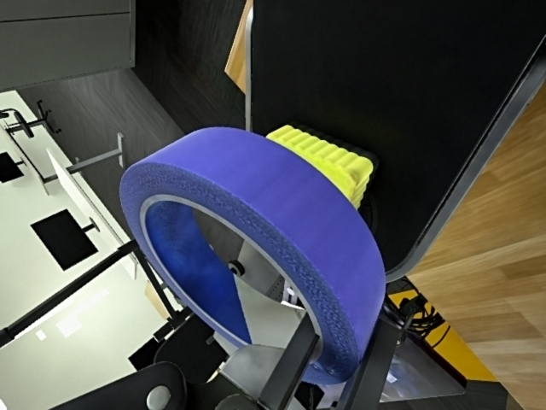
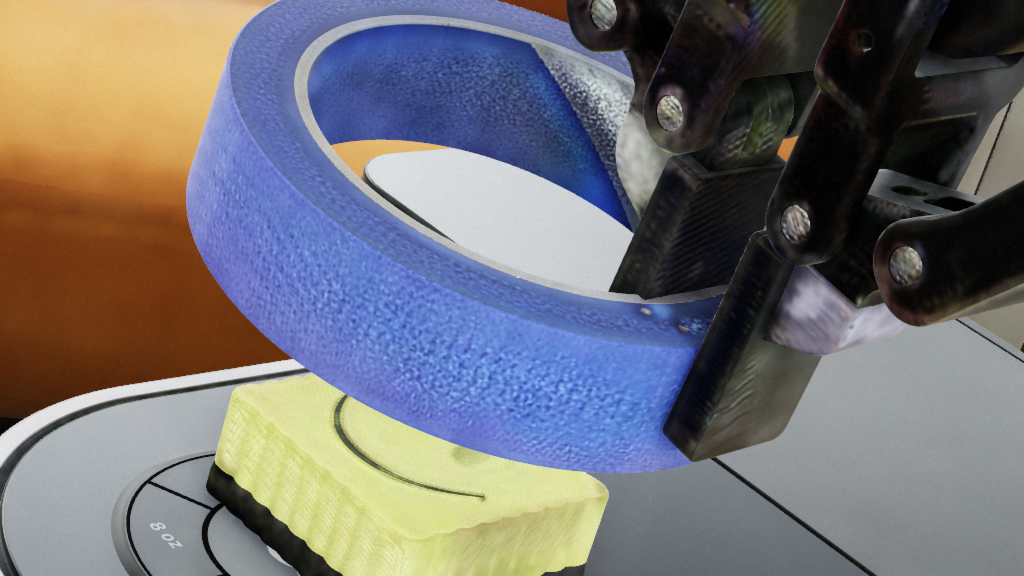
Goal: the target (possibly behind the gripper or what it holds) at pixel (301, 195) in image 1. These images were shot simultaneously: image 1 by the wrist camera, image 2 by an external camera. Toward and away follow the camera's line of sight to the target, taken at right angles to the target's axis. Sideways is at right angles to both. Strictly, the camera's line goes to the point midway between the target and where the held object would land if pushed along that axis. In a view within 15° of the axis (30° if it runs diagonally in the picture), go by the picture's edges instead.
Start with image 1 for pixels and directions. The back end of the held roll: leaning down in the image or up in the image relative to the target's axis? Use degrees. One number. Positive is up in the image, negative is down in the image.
-8
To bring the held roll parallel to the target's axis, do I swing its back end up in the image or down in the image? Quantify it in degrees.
8° up
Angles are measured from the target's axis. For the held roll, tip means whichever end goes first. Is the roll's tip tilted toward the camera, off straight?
No.
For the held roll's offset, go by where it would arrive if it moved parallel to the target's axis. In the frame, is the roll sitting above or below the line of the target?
Below
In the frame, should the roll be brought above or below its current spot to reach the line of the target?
Above
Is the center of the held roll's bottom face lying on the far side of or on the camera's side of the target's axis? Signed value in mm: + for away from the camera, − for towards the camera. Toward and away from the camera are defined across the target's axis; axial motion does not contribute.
-0.3
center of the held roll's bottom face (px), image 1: [258, 244]
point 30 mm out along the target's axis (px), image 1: [260, 226]
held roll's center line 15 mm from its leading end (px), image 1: [236, 270]
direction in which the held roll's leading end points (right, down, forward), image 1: [0.54, -0.56, 0.63]
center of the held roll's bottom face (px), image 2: [487, 271]
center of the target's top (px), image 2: [423, 440]
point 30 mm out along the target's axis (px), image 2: [468, 289]
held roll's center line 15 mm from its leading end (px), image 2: [517, 197]
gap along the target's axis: 36.4 mm
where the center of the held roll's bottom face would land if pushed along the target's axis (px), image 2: [430, 457]
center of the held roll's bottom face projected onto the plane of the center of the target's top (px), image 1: [308, 203]
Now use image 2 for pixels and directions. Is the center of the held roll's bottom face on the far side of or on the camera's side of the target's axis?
camera's side
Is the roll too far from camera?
No
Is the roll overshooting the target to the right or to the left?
right
